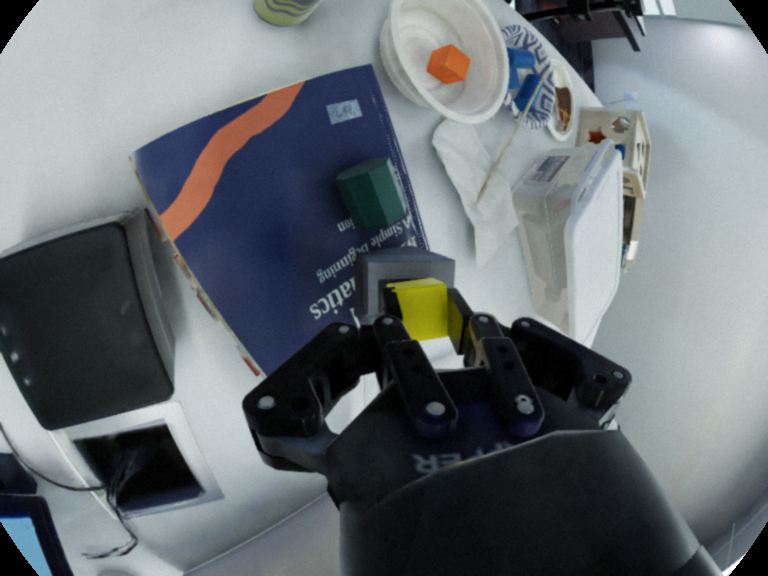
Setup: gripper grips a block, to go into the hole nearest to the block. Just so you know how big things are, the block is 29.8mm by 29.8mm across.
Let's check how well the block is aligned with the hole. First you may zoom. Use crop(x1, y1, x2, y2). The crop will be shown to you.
crop(360, 240, 460, 340)
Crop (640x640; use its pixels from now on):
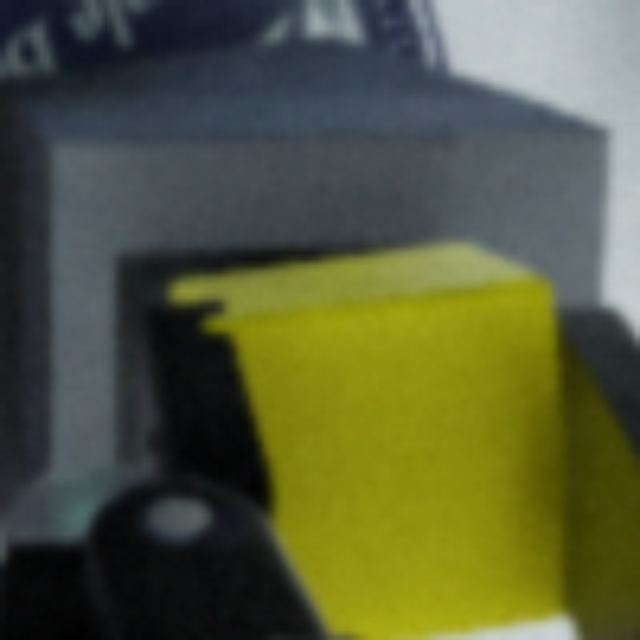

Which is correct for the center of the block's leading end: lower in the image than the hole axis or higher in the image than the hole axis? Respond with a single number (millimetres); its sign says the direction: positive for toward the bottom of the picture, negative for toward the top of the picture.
-3.2

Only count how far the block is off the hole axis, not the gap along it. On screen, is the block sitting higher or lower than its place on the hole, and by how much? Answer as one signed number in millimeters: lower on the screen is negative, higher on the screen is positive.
+3.2 mm

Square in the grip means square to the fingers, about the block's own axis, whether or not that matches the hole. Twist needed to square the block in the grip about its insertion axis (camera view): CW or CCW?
CW

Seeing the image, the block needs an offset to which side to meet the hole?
The left

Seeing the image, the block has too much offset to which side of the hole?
The right

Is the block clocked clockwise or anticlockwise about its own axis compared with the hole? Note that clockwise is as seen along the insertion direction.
Anticlockwise

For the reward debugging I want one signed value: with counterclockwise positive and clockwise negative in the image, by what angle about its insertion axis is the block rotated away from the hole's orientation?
6.6°

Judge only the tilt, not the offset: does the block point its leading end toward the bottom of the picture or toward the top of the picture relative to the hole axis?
Down

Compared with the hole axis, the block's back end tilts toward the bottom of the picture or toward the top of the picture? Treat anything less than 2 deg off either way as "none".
Up

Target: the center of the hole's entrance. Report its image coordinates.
[258, 390]

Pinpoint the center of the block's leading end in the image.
[336, 410]

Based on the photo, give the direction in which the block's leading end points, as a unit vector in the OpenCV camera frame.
[-0.08, -0.13, 0.99]

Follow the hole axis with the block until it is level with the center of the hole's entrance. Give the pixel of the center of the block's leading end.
[291, 360]
